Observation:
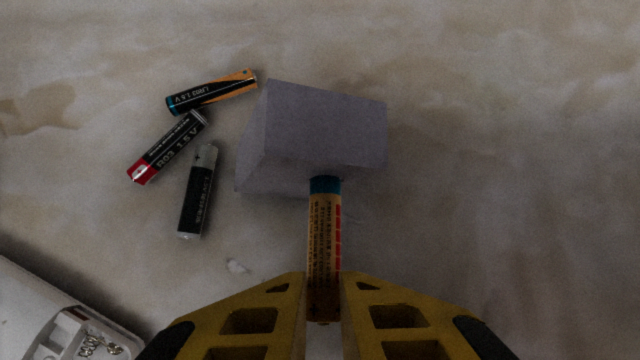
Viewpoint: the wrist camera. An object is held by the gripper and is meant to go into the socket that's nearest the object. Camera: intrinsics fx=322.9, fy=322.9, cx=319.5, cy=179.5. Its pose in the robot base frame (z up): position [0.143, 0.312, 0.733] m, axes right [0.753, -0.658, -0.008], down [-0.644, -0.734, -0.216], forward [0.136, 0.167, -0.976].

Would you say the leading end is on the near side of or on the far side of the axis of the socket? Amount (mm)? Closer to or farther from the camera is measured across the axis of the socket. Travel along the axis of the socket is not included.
6.8 mm to the near side
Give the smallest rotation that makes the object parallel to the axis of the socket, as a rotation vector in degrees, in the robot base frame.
[4, -4, 0]
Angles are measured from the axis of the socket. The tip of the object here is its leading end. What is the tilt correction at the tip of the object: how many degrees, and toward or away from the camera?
5.3° toward the camera
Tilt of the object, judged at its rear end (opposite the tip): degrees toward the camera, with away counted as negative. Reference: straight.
5.3°
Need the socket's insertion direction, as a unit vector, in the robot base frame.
[0.67, 0.74, 0.00]
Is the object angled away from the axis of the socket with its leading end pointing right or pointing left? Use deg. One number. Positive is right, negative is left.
0.0
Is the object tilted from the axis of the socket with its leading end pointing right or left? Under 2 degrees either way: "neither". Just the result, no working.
neither
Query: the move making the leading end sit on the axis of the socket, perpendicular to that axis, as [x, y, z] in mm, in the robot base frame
[0.3, -0.3, -6.8]
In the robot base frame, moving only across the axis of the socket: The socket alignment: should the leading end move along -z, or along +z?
-z
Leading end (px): (325, 178)
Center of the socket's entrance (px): (326, 180)
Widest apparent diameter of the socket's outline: 35 px
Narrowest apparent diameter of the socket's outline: 8 px
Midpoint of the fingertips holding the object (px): (322, 287)
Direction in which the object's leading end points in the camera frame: [0.02, -0.95, 0.30]
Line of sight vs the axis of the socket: 77.6 degrees
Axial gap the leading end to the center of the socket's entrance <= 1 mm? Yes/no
Yes
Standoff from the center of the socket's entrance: 0.8 mm
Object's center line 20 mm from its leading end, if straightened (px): (324, 241)
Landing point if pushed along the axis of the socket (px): (325, 175)
